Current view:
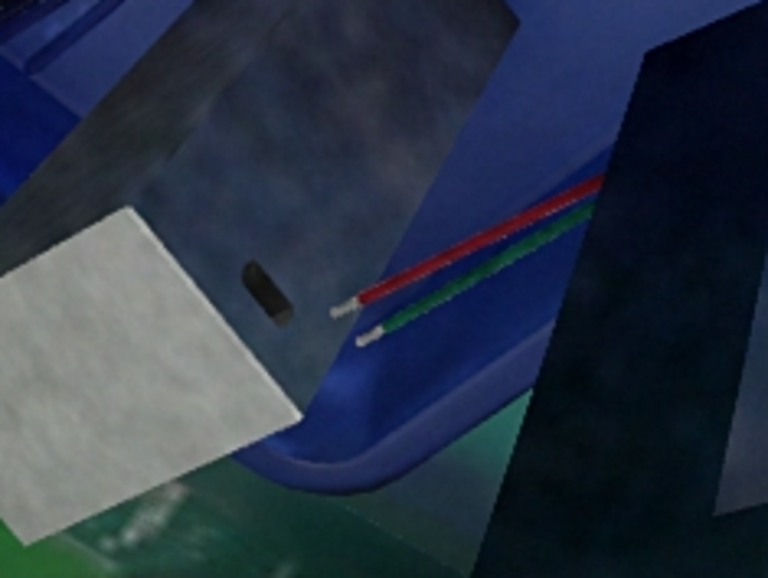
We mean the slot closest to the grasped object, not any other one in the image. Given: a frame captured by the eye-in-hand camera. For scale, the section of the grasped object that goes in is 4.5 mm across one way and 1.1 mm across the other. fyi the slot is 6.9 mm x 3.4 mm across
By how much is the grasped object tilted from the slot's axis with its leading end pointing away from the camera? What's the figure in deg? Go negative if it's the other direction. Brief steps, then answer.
Leading end at (345, 328)
20 mm back along its center line: (521, 233)
If it were straight, that would be at (519, 244)
The difference has a component of 7.5 px farther from the camera
At about 6.3 px/mm, that's 7.5 / 6.3 = 1.2 mm
Its tail end leans asin(1.2 / 20) = 3° that way, so its leading end points closer to the camera
Answer: -3
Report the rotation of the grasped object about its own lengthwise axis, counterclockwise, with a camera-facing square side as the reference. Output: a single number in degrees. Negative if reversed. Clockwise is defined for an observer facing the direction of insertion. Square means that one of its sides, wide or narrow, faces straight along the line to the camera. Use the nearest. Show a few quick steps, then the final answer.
Across its leading end, its midline runs from (329, 310) to (360, 345)
Square to the camera, that would run from (333, 305) to (356, 351)
So it's rolled about 26° counterclockwise
Answer: 26
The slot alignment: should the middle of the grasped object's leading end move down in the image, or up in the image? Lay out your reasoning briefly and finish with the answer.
Leading end at (345, 328), slot at (267, 294)
Gap along the axis ≈ 8.0 mm
Pushed straight in, it lands at (281, 359)
Its miss has a component of 64.4 px down in the image
Scale that way ≈ 11.15 px/mm
Offset = 64.4 / 11.15 = 5.8 mm
Answer: Up
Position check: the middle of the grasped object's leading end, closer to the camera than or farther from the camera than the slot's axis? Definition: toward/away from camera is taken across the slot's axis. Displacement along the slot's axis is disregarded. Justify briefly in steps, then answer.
Leading end at (345, 328), slot at (267, 294)
Gap along the axis ≈ 8.0 mm
Pushed straight in, it lands at (281, 359)
Its miss has a component of 13.9 px closer to the camera
Scale that way ≈ 7.24 px/mm
Offset = 13.9 / 7.24 = 1.9 mm
Answer: Closer
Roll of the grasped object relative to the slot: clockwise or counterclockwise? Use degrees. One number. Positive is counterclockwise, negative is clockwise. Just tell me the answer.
4
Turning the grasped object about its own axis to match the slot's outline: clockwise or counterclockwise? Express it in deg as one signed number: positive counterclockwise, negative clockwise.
-4
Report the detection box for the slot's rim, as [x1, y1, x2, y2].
[240, 260, 293, 328]
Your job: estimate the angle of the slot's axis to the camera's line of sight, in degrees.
50
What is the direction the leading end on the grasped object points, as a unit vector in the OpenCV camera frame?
[-0.78, 0.50, 0.37]
